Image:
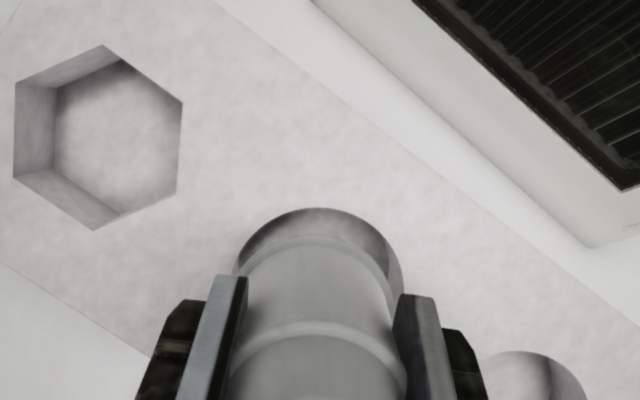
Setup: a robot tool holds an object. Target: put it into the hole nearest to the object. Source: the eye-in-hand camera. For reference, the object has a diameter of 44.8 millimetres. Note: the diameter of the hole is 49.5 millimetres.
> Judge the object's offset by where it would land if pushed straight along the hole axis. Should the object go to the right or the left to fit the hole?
It should go to the right.
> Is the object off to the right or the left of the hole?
It's off to the left.
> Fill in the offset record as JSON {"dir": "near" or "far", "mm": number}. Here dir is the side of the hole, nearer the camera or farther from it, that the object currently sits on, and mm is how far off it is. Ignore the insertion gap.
{"dir": "far", "mm": 3.0}
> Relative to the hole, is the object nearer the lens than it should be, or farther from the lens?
Farther
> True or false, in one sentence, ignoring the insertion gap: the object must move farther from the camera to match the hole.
False, it must not move farther from the camera.
